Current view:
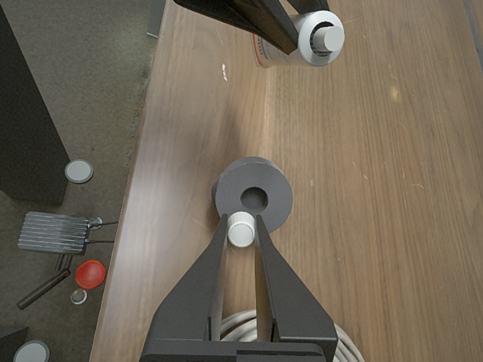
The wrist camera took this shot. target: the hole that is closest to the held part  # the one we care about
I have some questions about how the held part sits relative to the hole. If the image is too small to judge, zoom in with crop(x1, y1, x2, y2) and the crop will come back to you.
crop(200, 160, 300, 260)
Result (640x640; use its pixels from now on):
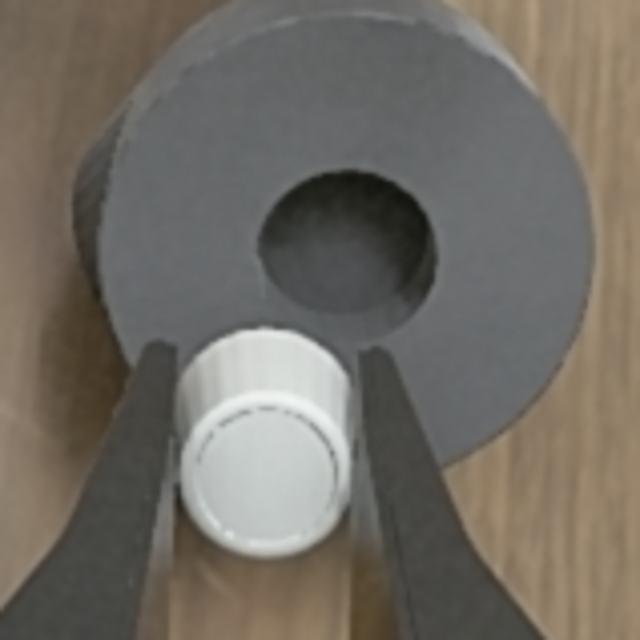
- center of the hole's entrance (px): (346, 258)
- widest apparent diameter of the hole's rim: 183 px
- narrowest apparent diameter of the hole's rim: 174 px
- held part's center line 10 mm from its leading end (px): (265, 451)
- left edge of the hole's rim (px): (255, 268)
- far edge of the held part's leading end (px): (275, 507)
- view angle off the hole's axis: 17.3°
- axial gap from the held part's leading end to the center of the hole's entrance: 35 mm
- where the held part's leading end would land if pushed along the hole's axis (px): (259, 298)
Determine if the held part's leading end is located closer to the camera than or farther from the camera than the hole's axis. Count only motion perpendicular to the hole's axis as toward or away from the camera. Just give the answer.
farther
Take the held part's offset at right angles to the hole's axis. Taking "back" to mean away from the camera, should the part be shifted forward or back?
forward
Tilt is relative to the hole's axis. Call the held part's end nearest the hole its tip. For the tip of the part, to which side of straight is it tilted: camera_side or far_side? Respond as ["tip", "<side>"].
["tip", "far_side"]
